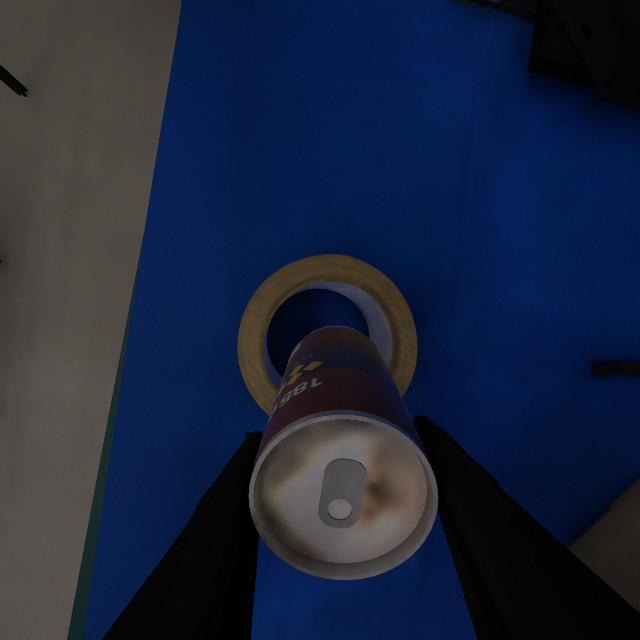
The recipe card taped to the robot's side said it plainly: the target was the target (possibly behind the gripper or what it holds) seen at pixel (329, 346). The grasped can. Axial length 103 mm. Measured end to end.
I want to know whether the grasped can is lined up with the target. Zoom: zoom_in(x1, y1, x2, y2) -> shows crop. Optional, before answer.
zoom_in(170, 210, 550, 590)
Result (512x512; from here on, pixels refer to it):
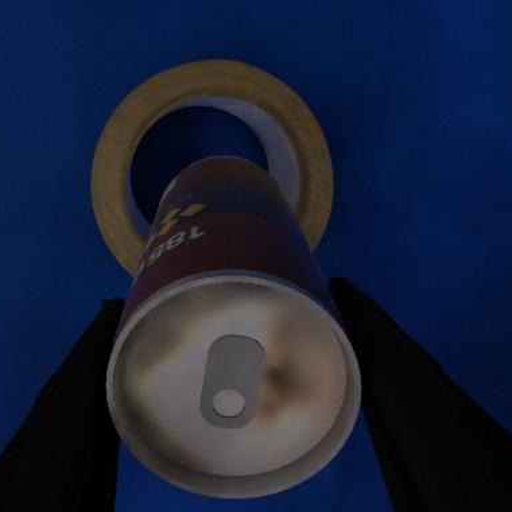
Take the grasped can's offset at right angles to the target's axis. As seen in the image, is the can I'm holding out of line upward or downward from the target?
downward
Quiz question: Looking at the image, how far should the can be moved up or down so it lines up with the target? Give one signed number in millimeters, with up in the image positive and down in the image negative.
+11.9 mm
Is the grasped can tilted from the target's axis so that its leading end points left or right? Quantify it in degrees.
8.3 degrees right
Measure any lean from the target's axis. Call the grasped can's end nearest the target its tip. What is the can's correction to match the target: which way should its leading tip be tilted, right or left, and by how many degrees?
Left, 8.3 degrees
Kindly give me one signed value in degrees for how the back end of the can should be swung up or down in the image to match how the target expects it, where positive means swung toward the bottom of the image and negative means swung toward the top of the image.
-11.4°
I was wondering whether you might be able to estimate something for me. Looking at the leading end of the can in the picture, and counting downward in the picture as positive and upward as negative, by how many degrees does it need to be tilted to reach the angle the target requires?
+11.4°
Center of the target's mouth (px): (214, 183)
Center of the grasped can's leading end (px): (223, 216)
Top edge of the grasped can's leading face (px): (224, 155)
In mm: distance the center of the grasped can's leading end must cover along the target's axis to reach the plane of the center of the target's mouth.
Unclear when looking along the axis: probably 8 to 30 mm. A look from the side would settle it.
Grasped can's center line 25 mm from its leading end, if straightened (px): (235, 226)
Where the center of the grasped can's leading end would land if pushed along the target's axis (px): (217, 210)
